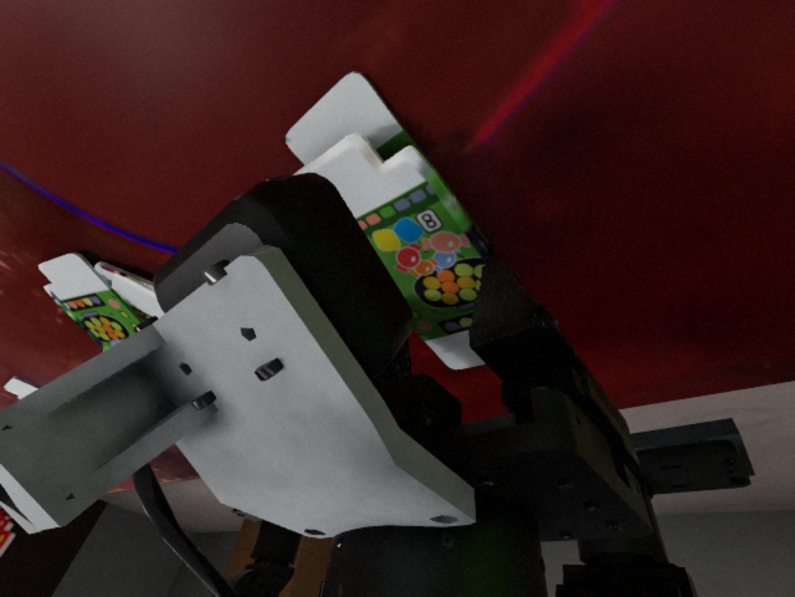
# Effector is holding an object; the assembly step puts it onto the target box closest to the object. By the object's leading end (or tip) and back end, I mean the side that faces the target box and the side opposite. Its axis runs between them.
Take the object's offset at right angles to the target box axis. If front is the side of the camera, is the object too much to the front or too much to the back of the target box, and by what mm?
Too much to the back, 4 mm.

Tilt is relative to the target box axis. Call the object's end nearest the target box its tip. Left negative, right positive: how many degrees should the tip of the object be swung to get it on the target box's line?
-8°

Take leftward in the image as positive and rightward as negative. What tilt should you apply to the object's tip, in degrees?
8°

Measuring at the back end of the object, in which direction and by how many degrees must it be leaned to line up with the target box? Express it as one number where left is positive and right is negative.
-8°

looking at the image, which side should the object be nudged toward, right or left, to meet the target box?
left

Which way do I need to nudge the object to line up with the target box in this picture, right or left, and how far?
Left, 14 mm

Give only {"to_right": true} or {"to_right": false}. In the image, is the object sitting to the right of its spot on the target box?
{"to_right": true}
